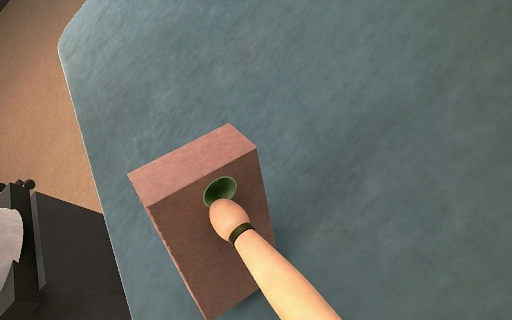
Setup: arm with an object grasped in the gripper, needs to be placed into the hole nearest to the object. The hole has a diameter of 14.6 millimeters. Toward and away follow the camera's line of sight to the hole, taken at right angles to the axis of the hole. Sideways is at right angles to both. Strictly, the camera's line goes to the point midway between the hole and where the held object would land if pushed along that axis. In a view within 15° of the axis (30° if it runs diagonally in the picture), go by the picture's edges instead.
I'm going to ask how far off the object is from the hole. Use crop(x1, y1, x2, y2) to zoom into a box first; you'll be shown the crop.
crop(140, 140, 290, 290)
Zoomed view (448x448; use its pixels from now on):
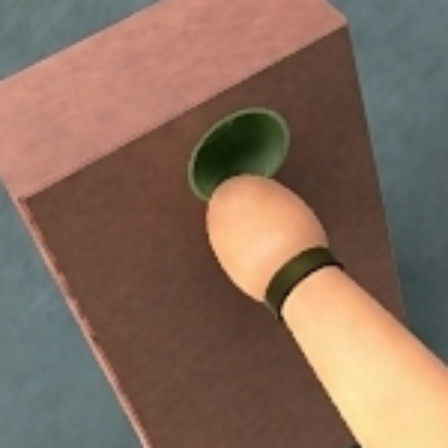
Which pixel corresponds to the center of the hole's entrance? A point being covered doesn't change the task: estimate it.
(239, 156)
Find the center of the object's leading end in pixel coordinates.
(225, 188)
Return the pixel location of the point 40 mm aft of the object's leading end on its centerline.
(403, 405)
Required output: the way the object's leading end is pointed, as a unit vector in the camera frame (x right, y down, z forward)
[-0.60, -0.59, 0.54]
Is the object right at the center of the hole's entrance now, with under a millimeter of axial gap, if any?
yes
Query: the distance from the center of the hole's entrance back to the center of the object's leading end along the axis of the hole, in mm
0.7 mm
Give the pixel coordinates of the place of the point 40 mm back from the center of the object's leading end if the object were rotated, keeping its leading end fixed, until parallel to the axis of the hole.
(387, 385)
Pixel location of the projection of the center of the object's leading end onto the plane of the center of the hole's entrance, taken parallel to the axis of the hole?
(223, 185)
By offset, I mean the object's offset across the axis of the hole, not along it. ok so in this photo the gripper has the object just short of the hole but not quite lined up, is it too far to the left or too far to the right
too far to the left
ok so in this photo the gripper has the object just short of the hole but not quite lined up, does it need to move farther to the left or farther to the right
farther to the right
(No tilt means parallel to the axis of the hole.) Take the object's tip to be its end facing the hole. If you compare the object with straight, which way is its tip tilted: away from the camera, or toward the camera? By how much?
Toward the camera, 10 degrees
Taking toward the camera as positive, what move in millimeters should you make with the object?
2.3 mm
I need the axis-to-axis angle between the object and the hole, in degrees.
10 degrees
